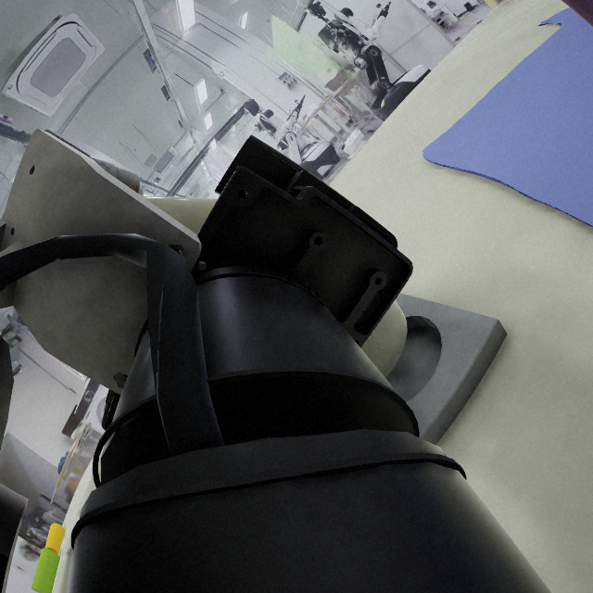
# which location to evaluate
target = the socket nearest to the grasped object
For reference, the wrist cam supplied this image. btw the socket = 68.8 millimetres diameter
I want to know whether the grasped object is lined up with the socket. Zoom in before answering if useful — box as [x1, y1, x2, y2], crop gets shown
[280, 290, 480, 490]
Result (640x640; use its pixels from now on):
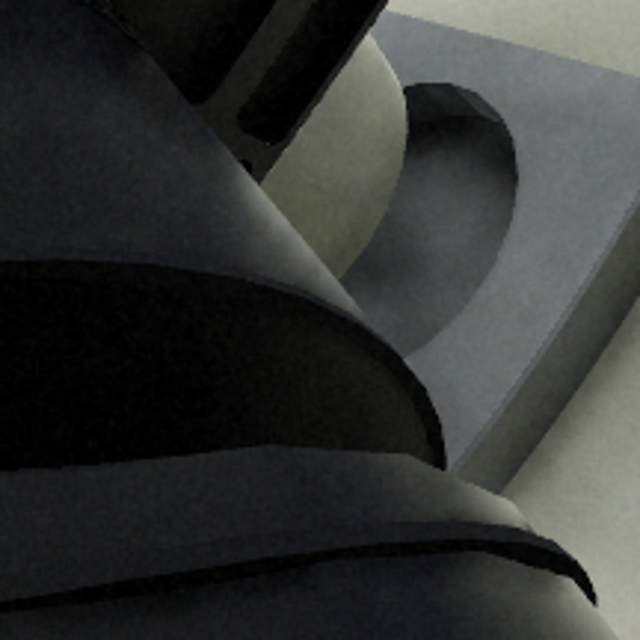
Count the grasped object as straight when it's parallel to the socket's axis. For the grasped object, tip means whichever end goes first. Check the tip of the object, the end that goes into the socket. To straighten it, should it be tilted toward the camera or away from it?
Away from it
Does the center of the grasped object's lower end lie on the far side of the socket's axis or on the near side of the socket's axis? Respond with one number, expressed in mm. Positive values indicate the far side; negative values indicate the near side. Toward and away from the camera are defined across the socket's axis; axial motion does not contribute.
+13
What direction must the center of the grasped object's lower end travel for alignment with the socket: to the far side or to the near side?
Near side
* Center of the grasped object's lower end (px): (306, 183)
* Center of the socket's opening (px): (371, 223)
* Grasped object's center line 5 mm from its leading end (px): (289, 174)
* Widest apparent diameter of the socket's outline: 338 px
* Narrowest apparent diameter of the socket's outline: 222 px
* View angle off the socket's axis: 48 degrees
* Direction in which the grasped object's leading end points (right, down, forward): [0.86, 0.46, 0.23]
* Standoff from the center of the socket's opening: 10 mm
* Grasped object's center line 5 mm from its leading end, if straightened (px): (292, 171)
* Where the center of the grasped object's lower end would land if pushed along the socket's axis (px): (334, 205)
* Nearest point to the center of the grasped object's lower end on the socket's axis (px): (343, 201)
